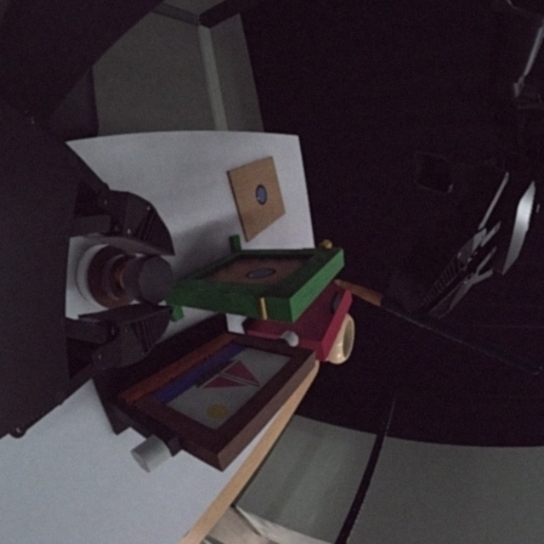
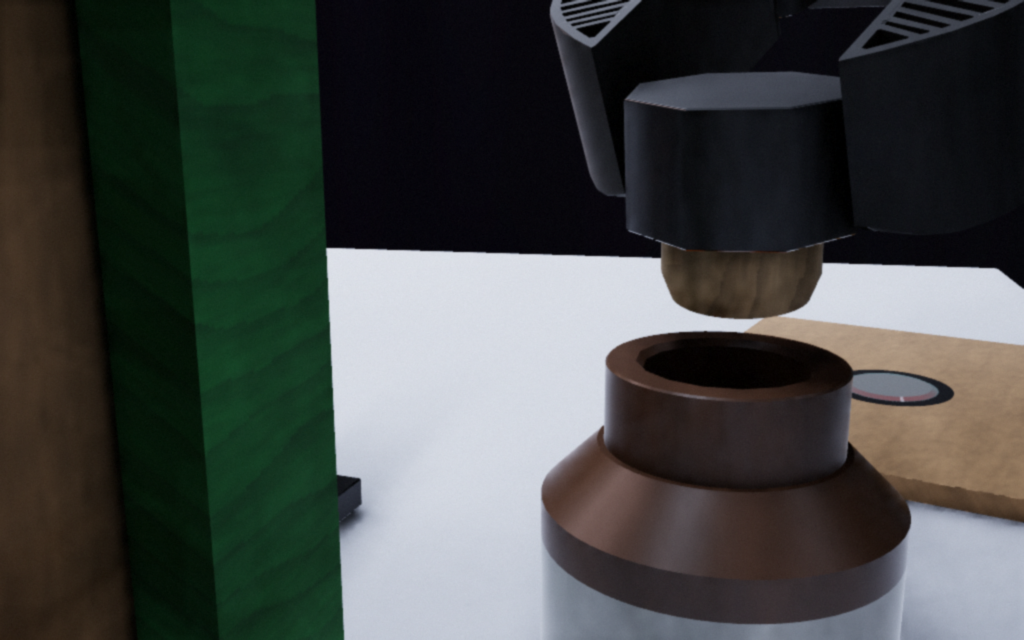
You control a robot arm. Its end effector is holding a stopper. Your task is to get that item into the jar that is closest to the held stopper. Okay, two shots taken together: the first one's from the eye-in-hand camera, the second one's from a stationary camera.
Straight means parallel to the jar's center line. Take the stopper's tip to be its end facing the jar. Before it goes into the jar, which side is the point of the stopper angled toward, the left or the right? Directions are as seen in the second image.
It's angled toward the right.

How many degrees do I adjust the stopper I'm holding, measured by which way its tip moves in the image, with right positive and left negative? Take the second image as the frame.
-2°

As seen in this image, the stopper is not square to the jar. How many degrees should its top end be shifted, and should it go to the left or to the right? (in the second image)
2 degrees, to the right

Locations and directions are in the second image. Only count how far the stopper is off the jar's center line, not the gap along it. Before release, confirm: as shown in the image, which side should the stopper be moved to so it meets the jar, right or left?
Left

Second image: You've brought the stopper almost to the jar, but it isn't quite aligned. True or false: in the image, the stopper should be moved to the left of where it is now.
True

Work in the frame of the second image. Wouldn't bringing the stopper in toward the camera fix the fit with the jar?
Yes

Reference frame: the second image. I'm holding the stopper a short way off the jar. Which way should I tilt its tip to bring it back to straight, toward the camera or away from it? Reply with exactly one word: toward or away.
toward

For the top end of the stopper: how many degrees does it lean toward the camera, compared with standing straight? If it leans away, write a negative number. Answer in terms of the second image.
+7°

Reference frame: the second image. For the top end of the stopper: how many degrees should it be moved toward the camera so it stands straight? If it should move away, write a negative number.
-7°
